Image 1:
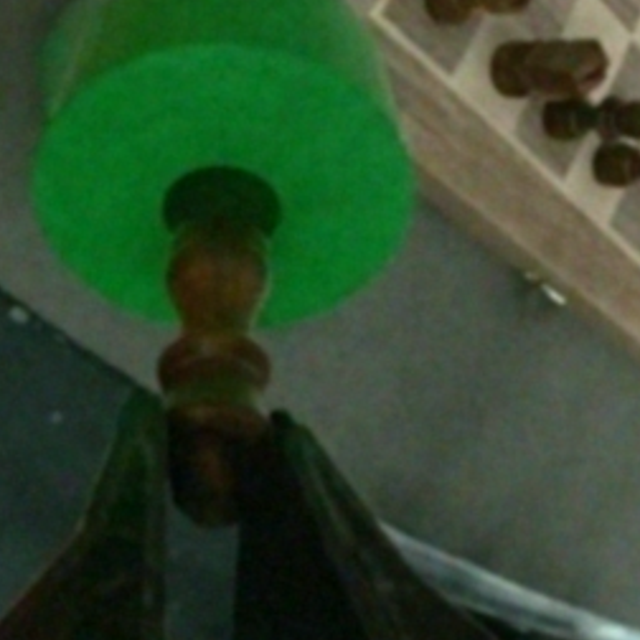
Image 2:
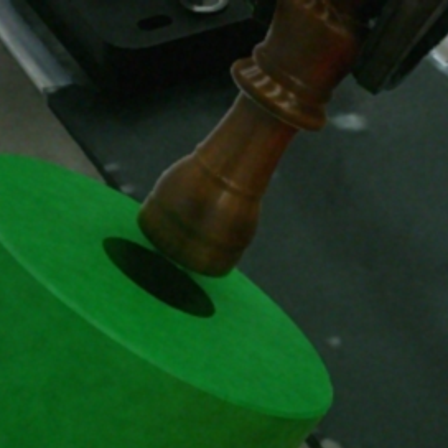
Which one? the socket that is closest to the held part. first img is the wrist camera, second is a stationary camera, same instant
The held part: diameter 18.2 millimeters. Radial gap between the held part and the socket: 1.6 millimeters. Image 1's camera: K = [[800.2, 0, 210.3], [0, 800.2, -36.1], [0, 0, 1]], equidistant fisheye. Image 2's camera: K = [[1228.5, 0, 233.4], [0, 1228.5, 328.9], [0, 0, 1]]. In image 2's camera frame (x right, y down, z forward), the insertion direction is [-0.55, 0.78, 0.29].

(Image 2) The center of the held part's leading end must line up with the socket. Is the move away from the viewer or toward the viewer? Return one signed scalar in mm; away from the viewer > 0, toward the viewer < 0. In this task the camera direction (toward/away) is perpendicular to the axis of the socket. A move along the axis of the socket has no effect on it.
-5.4

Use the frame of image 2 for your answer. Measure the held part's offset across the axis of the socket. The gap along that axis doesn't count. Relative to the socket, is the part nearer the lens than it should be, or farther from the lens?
Farther

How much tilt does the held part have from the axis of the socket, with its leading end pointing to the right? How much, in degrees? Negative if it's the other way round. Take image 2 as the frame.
1

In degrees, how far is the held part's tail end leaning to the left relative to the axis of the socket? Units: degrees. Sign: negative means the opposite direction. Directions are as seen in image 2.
1

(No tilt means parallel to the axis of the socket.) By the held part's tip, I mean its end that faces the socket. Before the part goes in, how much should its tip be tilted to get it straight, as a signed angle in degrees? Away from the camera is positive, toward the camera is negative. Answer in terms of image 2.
-6°

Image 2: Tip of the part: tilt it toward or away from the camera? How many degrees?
Toward, 6°

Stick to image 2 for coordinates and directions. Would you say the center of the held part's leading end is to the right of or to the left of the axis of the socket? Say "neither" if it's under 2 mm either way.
neither
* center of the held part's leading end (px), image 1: (218, 253)
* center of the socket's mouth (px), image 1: (221, 212)
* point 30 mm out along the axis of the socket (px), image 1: (214, 341)
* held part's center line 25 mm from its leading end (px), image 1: (215, 351)
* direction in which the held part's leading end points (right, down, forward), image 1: [0.03, -0.30, 0.95]
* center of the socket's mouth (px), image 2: (159, 276)
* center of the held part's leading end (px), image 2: (182, 244)
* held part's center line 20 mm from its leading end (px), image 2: (247, 145)
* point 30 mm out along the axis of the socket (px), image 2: (263, 122)
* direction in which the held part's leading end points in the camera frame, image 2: [-0.52, 0.76, 0.39]
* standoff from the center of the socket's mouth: 5.1 mm
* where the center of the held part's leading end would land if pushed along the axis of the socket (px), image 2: (166, 269)
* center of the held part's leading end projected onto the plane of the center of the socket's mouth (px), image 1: (219, 234)
